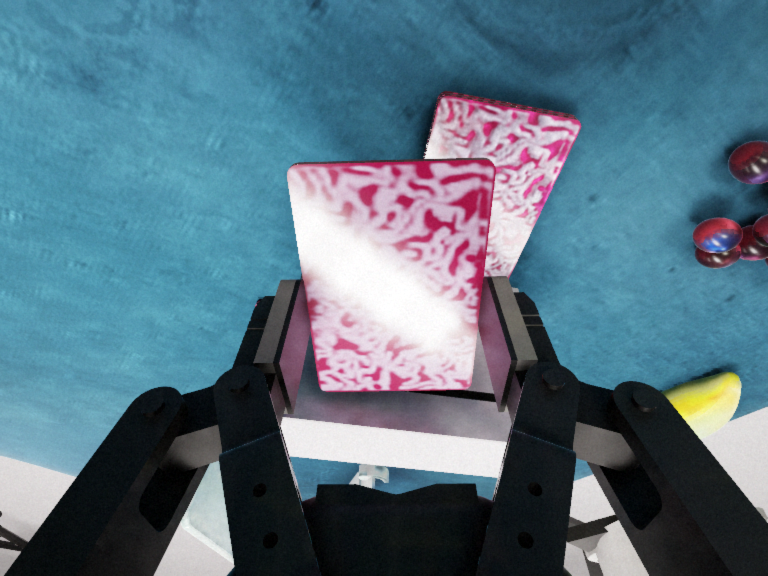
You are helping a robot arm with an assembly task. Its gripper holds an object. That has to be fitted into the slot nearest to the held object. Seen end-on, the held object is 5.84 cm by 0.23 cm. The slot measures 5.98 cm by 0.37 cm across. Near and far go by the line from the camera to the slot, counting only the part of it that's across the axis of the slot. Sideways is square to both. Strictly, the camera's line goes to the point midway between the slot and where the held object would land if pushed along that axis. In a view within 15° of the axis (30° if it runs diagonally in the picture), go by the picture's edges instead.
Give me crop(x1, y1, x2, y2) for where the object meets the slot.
crop(180, 80, 620, 520)
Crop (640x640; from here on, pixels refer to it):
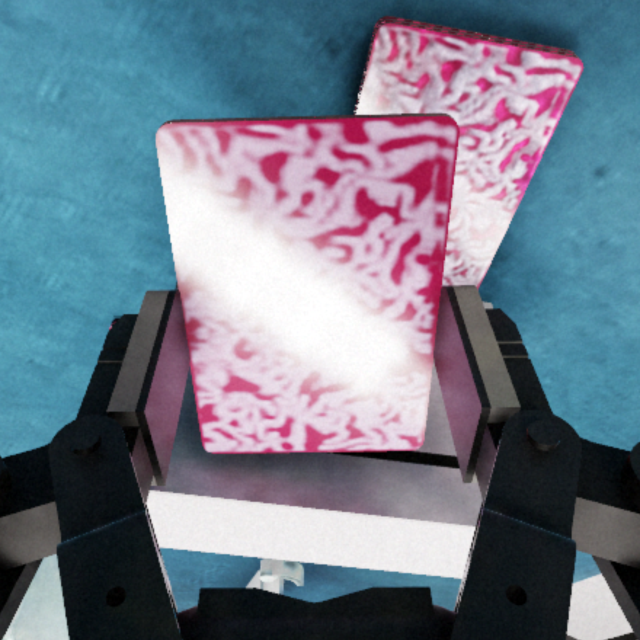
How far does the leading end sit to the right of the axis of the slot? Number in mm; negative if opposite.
-19.4
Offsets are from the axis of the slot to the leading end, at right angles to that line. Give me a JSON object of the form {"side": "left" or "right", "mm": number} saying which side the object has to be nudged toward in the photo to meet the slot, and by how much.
{"side": "right", "mm": 19.4}
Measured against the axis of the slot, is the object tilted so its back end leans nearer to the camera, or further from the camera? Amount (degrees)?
4.8° further
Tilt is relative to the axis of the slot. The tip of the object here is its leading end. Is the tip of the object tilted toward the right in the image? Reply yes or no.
yes
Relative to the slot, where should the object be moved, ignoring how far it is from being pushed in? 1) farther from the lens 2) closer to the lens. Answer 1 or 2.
1
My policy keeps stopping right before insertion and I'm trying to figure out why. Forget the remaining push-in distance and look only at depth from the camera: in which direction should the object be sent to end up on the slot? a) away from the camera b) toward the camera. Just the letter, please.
a
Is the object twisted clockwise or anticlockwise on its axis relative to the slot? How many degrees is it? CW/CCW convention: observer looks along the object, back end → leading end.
0.5° anticlockwise
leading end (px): [312, 449]
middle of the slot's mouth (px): [386, 453]
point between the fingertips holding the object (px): [310, 324]
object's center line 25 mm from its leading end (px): [311, 376]
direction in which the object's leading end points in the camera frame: [0.03, 0.84, 0.54]
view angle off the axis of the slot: 38.5°
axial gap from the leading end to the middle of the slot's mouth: 8.4 mm
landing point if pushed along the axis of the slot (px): [307, 466]
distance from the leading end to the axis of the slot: 24.4 mm
